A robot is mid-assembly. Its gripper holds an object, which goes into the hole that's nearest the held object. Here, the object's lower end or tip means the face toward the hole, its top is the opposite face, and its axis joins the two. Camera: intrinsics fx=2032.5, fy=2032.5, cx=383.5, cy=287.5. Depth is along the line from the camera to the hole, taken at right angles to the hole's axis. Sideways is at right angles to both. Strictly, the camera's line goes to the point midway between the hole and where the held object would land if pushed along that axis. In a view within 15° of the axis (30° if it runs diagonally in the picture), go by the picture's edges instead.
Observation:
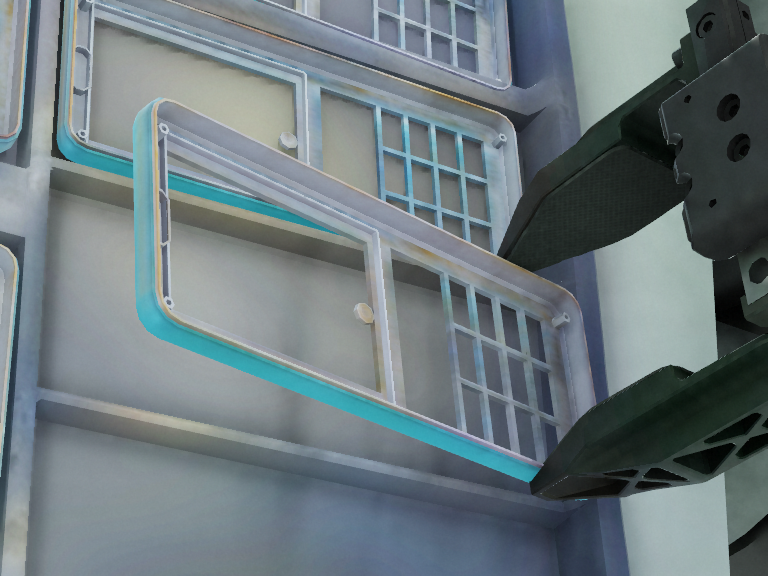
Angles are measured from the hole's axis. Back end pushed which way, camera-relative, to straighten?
Toward the camera.
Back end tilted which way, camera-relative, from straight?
Away from the camera.
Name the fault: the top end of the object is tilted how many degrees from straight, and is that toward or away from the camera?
9 degrees away from the camera
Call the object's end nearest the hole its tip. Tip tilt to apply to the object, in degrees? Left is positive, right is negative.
-9°
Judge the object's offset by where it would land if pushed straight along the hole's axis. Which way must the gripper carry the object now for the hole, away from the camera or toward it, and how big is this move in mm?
Away from the camera, 18.1 mm.
